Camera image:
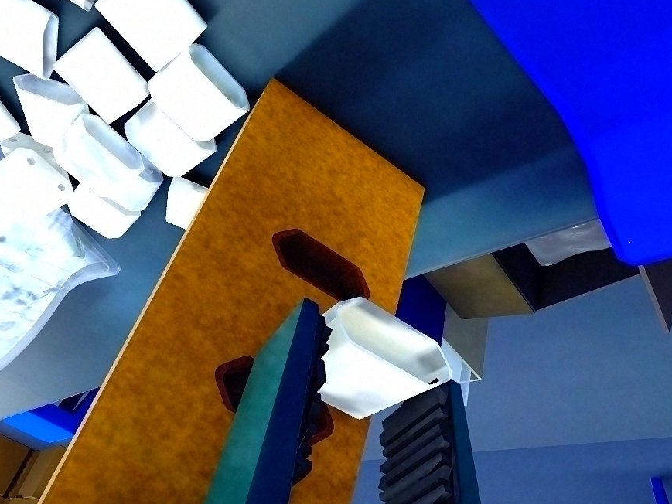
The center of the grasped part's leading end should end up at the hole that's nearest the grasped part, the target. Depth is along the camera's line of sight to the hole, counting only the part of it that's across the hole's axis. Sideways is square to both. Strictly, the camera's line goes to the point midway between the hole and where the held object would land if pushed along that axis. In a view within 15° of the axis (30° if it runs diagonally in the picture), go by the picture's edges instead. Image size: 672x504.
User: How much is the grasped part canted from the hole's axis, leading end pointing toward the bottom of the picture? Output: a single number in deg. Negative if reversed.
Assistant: 0.7
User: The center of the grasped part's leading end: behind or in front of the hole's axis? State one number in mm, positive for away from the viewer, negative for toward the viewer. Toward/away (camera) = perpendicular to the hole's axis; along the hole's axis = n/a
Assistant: 0.4
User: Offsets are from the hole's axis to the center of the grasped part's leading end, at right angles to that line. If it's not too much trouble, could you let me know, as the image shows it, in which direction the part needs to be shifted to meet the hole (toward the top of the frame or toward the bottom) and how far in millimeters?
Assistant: Toward the top of the frame, 2.5 mm
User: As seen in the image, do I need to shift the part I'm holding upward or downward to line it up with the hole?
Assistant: upward
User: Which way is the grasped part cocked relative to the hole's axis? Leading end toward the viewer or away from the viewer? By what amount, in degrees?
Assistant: 0.1 degrees away
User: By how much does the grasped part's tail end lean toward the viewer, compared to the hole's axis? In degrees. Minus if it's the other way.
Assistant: 0.1
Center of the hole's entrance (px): (277, 401)
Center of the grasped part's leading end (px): (328, 381)
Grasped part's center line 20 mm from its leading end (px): (369, 358)
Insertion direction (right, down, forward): [-0.51, 0.35, 0.78]
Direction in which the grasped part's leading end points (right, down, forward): [-0.50, 0.36, 0.78]
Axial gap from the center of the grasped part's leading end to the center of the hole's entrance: 29.7 mm
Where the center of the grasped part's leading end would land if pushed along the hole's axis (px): (281, 407)
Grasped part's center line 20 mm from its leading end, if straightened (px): (369, 359)
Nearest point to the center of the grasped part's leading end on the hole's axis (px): (323, 374)
